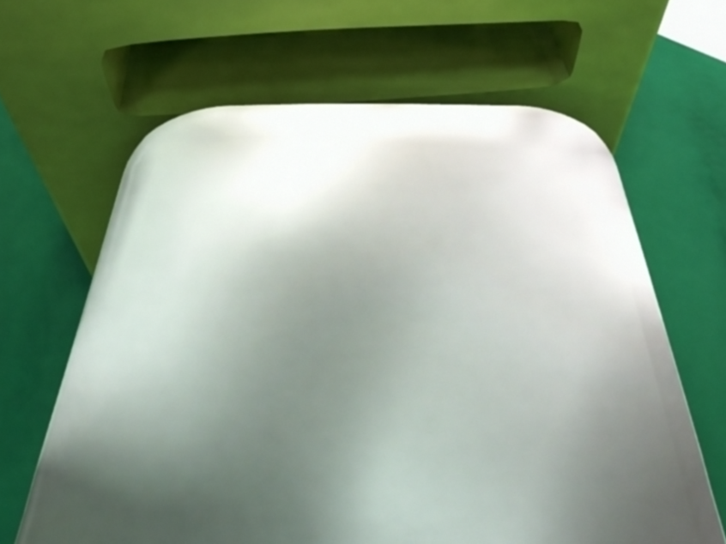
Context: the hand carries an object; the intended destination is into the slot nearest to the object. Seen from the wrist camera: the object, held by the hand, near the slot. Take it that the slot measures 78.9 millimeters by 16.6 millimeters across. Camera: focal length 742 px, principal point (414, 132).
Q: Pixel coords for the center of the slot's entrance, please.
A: (351, 66)
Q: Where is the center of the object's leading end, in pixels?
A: (373, 122)
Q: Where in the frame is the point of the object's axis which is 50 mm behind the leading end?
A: (377, 425)
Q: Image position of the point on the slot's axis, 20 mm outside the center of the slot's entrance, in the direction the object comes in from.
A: (363, 155)
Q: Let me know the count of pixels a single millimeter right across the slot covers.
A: 6.0
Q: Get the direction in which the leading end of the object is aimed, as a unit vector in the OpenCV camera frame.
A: [-0.05, -0.73, 0.69]
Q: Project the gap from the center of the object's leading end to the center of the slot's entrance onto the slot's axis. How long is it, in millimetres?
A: 9 mm
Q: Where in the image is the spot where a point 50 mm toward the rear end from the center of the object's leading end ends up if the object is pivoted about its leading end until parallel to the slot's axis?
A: (418, 422)
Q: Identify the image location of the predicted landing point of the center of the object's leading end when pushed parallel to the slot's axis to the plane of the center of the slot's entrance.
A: (368, 86)
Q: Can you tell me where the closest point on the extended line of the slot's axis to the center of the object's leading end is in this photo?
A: (356, 102)
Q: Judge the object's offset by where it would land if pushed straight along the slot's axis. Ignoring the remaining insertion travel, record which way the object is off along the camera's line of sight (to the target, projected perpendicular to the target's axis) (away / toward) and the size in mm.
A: Away, 5 mm
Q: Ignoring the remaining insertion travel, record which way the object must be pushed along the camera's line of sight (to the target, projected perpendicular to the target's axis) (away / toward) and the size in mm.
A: Toward, 5 mm
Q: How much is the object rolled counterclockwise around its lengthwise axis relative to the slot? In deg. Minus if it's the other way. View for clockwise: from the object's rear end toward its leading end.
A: 0
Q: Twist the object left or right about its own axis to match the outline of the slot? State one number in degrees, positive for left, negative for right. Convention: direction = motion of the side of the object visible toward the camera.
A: 0
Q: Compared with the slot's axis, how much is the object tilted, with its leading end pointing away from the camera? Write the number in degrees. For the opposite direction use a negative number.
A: 1
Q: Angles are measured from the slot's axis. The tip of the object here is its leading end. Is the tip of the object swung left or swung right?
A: It's swung right.
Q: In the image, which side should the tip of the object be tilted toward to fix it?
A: Left
